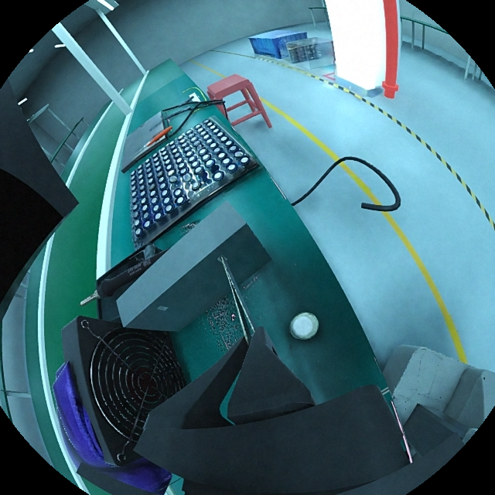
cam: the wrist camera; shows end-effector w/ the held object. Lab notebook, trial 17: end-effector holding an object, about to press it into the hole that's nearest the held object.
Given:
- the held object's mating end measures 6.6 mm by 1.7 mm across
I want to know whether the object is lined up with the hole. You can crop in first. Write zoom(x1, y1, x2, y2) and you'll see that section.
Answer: zoom(180, 200, 280, 300)
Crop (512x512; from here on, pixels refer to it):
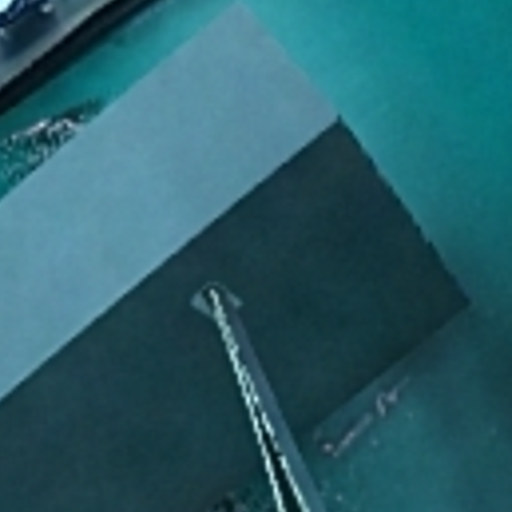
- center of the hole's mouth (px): (215, 302)
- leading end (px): (220, 297)
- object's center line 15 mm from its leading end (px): (255, 391)
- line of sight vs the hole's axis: 59 degrees
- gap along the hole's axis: 4.9 mm
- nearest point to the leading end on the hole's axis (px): (231, 326)
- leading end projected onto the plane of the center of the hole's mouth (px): (203, 273)
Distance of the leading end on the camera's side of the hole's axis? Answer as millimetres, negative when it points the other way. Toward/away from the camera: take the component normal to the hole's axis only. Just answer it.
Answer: 8.4
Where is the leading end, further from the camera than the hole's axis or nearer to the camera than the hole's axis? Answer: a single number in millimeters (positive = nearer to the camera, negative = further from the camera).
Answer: 8.4
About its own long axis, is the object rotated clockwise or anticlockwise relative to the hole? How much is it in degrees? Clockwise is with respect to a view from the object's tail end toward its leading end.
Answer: Unclear from this view: probably between 29 degrees clockwise and 11 degrees anticlockwise. I'd look again from closer, or from another side.
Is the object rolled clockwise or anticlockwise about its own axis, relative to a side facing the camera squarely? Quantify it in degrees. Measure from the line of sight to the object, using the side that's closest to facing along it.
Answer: Can't tell exactly from this view: probably between 6 degrees anticlockwise and 45 degrees anticlockwise. I'd look again from closer, or from another side.
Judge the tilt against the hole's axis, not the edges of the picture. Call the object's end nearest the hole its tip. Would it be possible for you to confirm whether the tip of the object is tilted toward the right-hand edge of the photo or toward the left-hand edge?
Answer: It is tilted toward the right-hand edge.
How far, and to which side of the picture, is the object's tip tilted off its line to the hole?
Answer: 12° to the right
